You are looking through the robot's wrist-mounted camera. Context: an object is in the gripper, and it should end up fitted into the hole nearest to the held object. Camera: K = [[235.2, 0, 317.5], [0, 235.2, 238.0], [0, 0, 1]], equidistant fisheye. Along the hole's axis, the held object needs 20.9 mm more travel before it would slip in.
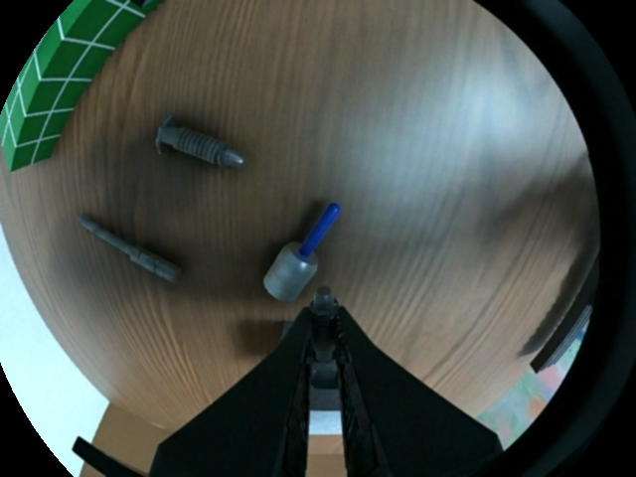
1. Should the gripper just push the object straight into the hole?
No. Swing the object's back end 4° to the right and 9° further from the camera, pivoting on its leading end. Move the object 3.8 mm to the right and 2.1 mm nearer to the camera. Then slide it straight in.
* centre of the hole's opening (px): (326, 379)
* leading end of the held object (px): (323, 354)
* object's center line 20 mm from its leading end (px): (323, 332)
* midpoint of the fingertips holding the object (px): (323, 317)
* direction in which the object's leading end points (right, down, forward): [0.02, 0.82, 0.56]
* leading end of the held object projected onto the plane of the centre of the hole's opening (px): (320, 375)
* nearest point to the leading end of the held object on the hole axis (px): (330, 358)
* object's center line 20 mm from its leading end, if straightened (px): (328, 327)
